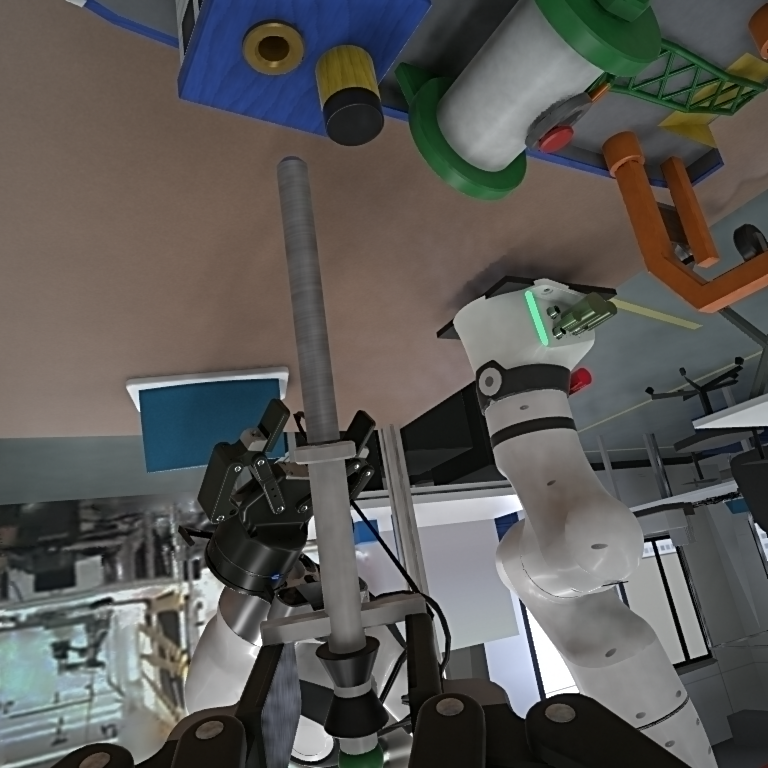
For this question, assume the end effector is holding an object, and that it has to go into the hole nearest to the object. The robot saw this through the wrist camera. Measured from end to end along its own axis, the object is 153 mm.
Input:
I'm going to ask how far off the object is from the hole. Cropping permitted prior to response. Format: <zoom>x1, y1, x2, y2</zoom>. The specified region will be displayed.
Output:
<zoom>80, 0, 390, 310</zoom>
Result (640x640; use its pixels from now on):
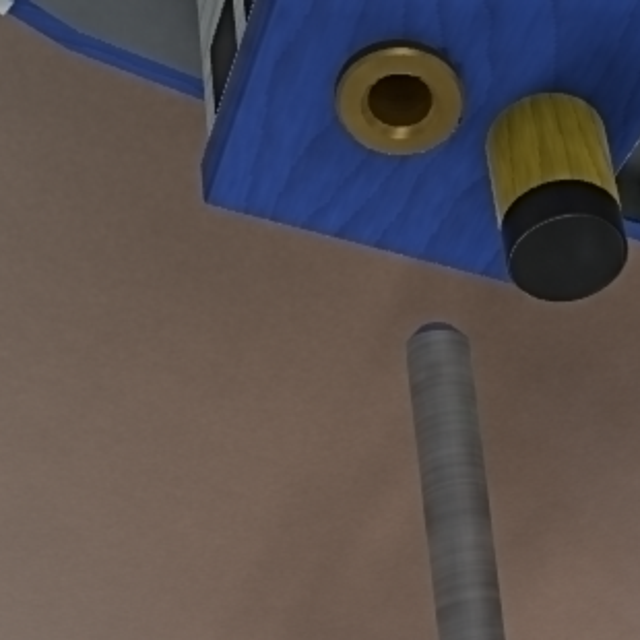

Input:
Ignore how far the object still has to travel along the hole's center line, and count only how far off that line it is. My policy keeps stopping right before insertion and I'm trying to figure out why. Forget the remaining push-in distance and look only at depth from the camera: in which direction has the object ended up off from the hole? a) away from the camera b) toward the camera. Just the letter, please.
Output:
b

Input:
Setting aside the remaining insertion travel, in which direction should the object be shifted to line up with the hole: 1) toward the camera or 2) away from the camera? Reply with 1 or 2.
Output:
2

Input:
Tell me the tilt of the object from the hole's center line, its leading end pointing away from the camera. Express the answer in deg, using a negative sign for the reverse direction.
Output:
-16

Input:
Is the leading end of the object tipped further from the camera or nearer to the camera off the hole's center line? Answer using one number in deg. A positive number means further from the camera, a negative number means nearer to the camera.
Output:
-16
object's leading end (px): [435, 329]
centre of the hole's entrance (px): [401, 106]
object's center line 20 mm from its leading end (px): [454, 489]
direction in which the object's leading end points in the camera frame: [-0.12, -0.99, 0.06]
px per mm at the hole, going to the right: 7.6
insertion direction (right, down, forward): [-0.16, -0.93, 0.32]
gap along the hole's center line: 37.5 mm
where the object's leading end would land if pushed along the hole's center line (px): [402, 96]
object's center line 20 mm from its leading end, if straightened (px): [455, 469]
